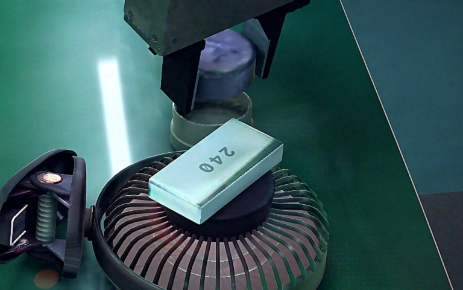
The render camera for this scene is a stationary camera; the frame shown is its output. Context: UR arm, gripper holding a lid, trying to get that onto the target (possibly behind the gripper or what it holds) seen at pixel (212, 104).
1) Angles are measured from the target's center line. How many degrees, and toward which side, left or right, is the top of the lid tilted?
2.3 degrees, right

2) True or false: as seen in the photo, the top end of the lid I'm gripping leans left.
False

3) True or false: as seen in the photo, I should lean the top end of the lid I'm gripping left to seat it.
True

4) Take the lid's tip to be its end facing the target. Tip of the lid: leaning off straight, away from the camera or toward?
Away

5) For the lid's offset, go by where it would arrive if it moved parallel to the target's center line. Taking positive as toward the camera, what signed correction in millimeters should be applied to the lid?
-3 mm
